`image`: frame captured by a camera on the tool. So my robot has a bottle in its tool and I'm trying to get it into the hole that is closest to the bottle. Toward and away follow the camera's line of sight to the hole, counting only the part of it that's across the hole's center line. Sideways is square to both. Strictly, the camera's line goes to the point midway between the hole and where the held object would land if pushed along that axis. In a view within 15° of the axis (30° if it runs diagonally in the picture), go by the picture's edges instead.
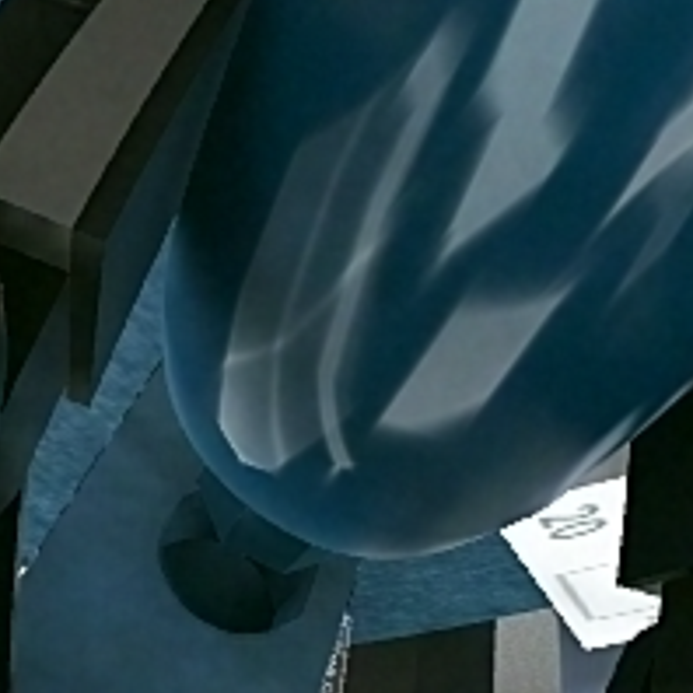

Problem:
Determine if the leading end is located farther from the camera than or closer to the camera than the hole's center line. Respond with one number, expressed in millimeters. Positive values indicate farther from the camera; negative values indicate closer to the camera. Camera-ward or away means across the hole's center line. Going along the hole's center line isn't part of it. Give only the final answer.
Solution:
3.5

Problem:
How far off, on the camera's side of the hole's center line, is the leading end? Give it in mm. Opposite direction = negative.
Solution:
-3.5

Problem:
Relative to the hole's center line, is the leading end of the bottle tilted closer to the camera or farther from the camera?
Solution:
Farther

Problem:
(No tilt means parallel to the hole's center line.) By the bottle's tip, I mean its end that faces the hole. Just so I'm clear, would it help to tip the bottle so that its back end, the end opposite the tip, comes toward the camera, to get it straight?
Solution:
No

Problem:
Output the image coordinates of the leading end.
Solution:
[280, 493]

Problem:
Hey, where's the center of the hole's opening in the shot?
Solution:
[239, 556]

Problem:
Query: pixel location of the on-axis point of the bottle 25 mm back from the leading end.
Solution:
[352, 392]

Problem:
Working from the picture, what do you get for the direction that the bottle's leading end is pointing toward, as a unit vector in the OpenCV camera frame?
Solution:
[-0.37, 0.58, 0.72]

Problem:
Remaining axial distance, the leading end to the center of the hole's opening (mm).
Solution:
12.2 mm

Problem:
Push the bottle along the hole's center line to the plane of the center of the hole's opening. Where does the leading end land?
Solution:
[249, 537]

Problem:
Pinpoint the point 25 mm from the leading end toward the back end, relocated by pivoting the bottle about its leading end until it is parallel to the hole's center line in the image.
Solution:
[367, 373]
